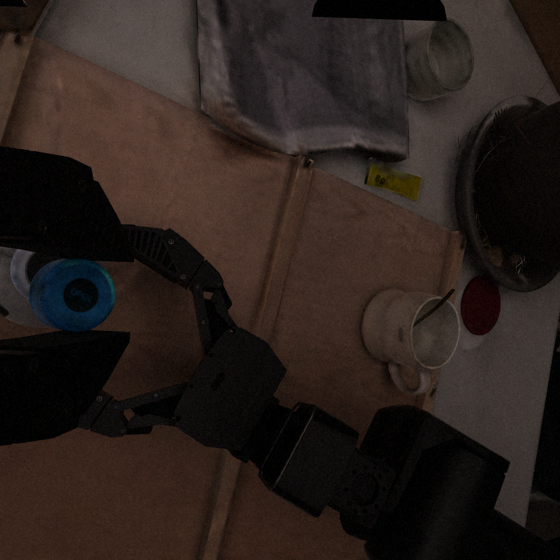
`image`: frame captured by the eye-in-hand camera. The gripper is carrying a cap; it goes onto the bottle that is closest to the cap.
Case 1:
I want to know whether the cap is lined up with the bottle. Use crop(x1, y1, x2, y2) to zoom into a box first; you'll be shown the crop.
crop(0, 220, 170, 390)
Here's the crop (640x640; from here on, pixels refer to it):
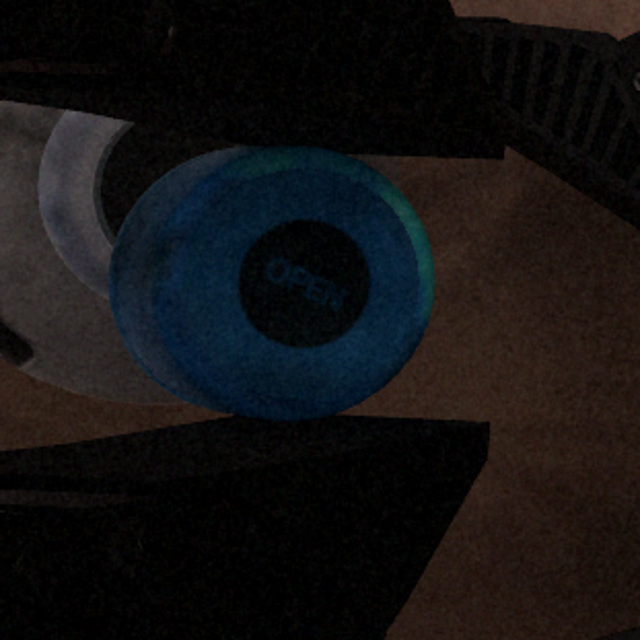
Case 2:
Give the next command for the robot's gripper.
Swing the cap's tail end 11° to the left and 2° toward the bottom of the picture, pivoting on its leading end. Move the cap 4.0 mm to the left and 10.0 mm toward the top of the picture. Then guide it straight on.
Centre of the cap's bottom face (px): (253, 280)
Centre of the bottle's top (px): (202, 192)
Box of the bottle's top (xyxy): [84, 88, 314, 296]
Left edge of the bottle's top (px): (82, 194)
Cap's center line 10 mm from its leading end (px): (283, 282)
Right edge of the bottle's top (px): (315, 190)
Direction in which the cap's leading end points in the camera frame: [-0.67, 0.00, 0.74]
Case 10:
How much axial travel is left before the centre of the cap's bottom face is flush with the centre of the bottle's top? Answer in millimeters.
Hard to tell when looking along the axis: roughly 0 to 24 mm. A look from the side would settle it.
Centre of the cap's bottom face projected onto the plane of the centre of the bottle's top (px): (241, 273)
